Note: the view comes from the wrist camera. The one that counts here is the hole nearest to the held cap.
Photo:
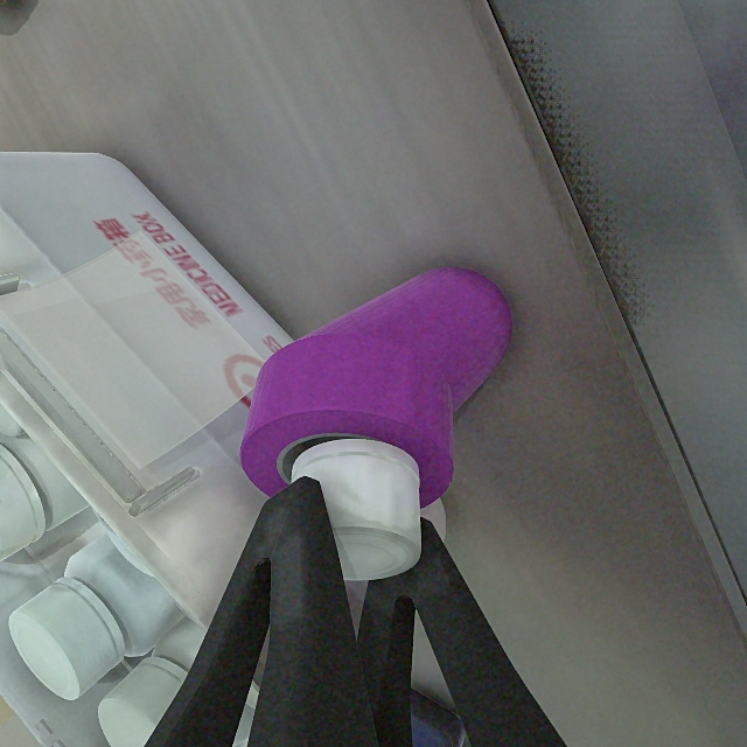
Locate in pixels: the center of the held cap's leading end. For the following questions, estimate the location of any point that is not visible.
(355,473)
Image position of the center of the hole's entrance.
(346,472)
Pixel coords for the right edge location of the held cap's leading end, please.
(418,476)
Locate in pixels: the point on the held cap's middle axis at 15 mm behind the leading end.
(354,542)
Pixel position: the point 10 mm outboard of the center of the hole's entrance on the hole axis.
(341,515)
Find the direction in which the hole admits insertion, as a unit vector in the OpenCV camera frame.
[0.06, -0.77, 0.64]
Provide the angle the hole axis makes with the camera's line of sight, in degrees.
60°
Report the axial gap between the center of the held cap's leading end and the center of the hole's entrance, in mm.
1.4 mm
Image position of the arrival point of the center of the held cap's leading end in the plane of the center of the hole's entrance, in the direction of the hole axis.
(356,468)
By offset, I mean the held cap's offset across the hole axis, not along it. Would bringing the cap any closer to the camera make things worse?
Yes
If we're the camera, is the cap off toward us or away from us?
toward us
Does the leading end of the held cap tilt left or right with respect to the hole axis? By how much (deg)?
Left, 3°
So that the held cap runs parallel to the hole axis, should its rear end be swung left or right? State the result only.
Left
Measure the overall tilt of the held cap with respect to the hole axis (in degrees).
3°
